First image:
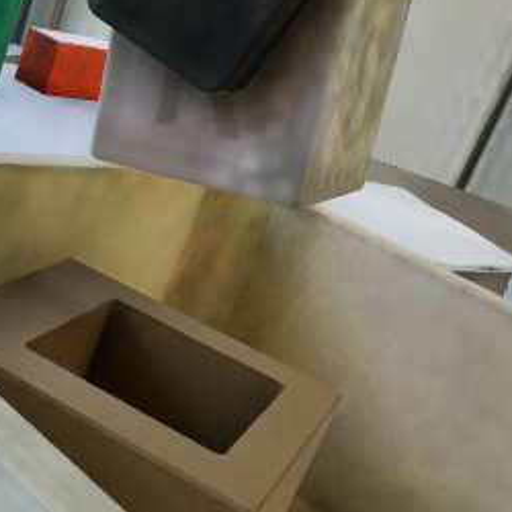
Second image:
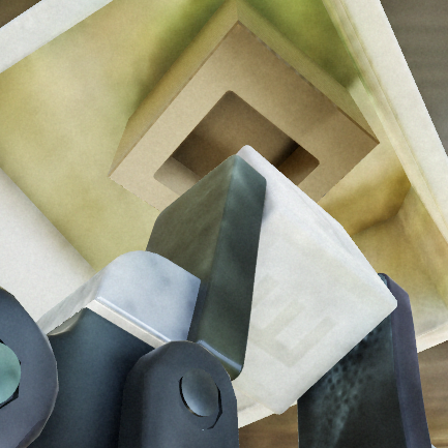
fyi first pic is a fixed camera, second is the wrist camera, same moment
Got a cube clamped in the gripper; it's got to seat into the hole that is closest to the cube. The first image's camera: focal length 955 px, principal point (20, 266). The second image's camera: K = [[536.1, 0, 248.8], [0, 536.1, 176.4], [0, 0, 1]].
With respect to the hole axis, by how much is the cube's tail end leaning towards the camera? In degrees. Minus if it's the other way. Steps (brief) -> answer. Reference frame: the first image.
If it were straight, the cube would be seen about 78° from end-on
It's seen about 82° from end-on
Its tail end leans 82 - 78 = 4° away from the camera, so its leading end points towards the camera
=> -4

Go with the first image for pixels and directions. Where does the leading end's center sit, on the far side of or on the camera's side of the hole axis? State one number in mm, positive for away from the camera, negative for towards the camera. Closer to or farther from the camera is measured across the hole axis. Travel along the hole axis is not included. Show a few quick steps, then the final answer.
The first image: leading end at (229, 175), hole at (161, 366)
The second image: leading end at (248, 235), hole at (236, 169)
Let g be the gap along the axis, d the offset away from the first image's camera, and s the offset to the right in the first image
s ≈ -1.0 mm
In the first image it looks 28.4 mm out along the axis: 0.91 g + 0.41 d = 28.4
In the second image it looks 1.6 mm across the axis (right is positive): 0.87 d - 0.49 s = 1.6
Solving: g = 30.6 mm, d = 1.3 mm
=> 1.3

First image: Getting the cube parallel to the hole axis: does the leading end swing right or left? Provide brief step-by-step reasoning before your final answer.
Leading end at (229, 175)
10 mm back along its center line: (245, 104)
If it were straight, that would be at (256, 108)
The difference has a component of 11.8 px left
At about 7.41 px/mm, that's 11.8 / 7.41 = 1.6 mm
Its tail end leans asin(1.6 / 10) = 9° that way, so its leading end points right
=> Left

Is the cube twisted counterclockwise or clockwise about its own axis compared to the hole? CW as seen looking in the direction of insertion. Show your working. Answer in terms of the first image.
Across its leading end, its midline runs from (135, 152) to (335, 201)
Matched to the hole, that would run from (132, 153) to (336, 201)
So it's rolled about 4° clockwise
=> Clockwise
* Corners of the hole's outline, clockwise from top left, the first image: (21, 345), (114, 297), (287, 386), (222, 457)
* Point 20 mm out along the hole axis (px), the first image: (208, 247)
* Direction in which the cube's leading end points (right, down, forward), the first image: [-0.15, 0.95, 0.27]
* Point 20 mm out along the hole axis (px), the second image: (239, 210)
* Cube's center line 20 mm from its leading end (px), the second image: (267, 287)
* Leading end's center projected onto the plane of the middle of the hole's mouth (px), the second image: (242, 168)
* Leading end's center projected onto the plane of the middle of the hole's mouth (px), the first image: (156, 361)
